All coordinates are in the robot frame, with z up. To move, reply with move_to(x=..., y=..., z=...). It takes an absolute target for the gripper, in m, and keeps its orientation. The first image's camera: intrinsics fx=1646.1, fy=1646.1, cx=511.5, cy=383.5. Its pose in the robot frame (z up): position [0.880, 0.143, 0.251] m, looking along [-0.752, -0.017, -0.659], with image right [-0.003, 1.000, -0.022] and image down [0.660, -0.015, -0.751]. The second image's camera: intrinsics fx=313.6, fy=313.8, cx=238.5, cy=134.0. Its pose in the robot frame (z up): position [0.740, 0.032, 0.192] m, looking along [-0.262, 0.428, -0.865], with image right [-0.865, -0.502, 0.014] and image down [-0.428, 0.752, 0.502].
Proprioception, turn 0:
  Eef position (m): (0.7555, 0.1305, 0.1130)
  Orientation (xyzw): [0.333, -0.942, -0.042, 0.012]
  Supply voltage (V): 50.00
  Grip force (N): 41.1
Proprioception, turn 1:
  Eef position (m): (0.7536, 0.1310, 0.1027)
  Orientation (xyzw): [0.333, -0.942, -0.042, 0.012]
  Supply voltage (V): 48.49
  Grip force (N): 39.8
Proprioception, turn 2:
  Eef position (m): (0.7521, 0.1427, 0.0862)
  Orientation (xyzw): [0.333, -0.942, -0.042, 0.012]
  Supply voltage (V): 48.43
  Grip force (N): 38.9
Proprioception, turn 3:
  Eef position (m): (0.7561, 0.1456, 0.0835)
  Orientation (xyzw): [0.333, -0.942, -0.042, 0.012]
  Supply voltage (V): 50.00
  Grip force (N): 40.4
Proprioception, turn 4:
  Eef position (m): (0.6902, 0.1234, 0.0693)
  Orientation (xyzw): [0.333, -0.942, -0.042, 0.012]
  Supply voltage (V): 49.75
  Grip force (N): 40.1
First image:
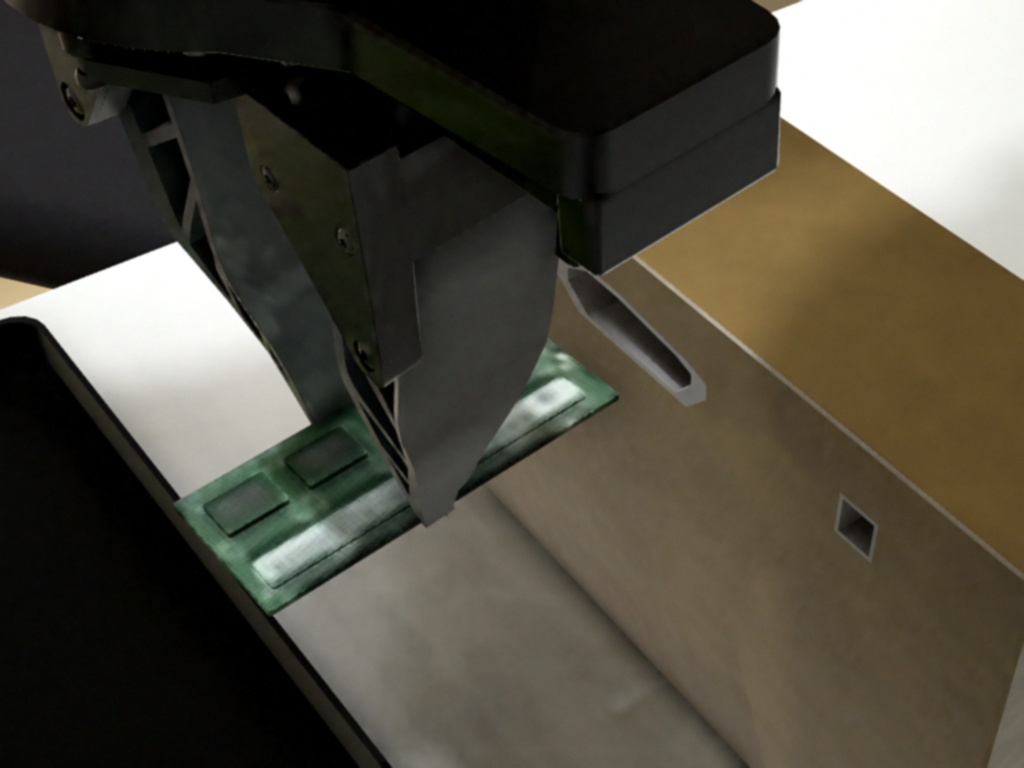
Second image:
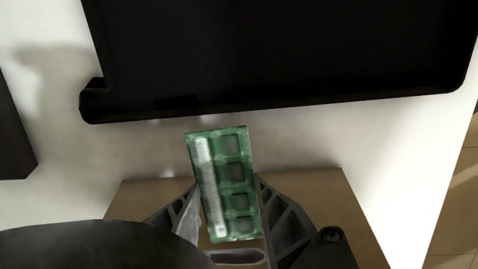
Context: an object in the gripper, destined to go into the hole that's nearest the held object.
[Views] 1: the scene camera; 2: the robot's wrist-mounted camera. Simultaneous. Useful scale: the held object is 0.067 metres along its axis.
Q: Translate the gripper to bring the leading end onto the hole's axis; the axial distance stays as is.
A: move_to(x=0.6926, y=0.1250, z=0.0714)
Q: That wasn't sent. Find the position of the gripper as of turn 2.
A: (0.7521, 0.1427, 0.0862)
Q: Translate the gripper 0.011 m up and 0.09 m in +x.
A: move_to(x=0.7802, y=0.1234, z=0.0803)
